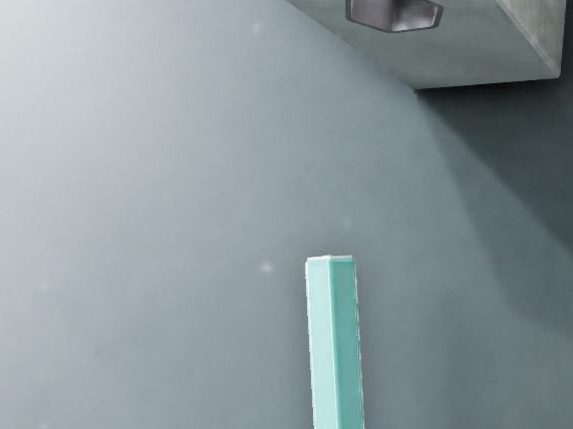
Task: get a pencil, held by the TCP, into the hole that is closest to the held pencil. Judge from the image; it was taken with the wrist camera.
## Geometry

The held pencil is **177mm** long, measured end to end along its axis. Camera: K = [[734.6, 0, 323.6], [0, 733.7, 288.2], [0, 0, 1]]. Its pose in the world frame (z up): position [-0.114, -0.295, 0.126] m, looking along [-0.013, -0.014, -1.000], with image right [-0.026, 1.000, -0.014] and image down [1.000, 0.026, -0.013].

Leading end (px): (329, 255)
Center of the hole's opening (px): (393, 13)
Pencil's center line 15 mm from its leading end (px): (335, 365)
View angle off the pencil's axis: 88°
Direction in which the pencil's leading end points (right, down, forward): [-0.05, -1.00, -0.01]
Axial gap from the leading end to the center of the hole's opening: 32.9 mm
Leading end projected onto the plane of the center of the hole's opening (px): (350, 16)
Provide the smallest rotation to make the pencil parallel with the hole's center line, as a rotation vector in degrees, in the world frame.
[0, -1, -8]
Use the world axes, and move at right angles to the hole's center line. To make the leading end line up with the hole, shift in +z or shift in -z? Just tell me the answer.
+z
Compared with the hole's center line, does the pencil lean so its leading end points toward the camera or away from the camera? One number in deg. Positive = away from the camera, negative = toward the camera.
-2
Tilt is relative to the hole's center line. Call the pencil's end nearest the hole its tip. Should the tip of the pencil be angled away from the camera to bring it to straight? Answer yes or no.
yes
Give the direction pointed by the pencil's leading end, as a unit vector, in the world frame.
[-1.00, -0.08, 0.02]
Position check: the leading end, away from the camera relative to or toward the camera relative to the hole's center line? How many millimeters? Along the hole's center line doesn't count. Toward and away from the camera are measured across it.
Away, 2.1 mm
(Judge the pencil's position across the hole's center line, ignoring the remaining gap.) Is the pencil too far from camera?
Yes
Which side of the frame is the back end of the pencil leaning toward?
Right
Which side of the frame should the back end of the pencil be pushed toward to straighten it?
Left
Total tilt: 8°
